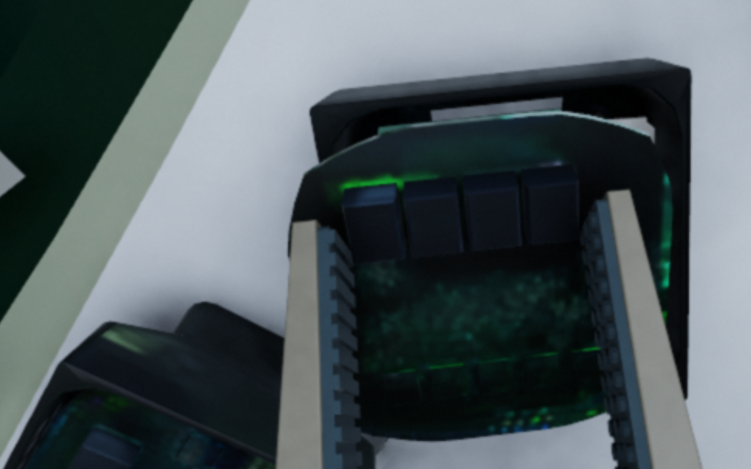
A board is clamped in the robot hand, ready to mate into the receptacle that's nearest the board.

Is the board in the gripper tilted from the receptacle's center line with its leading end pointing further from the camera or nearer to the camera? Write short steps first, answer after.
If it were straight, the board would be seen about 26° from end-on
It's seen about 34° from end-on
Its tail end leans 34 - 26 = 8° further from the camera, so its leading end points nearer to the camera
=> Nearer
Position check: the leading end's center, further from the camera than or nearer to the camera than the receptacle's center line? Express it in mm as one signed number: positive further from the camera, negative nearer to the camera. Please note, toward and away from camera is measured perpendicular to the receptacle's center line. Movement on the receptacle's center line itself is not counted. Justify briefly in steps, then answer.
Leading end at (484, 272), receptacle at (516, 268)
Gap along the axis ≈ 7.1 mm
Pushed straight in, it lands at (482, 259)
Its miss has a component of 14.6 px nearer to the camera
Scale that way ≈ 3.65 px/mm
Offset = 14.6 / 3.65 = 4.0 mm
=> -4.0
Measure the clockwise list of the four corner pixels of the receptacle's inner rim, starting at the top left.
(317, 114), (684, 76), (681, 396), (375, 431)
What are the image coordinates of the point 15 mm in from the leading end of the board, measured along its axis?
(489, 311)
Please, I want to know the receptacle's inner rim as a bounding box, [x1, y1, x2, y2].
[317, 76, 684, 431]
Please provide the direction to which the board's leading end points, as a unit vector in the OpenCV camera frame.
[-0.09, -0.48, 0.87]
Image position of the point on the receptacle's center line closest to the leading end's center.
(519, 281)
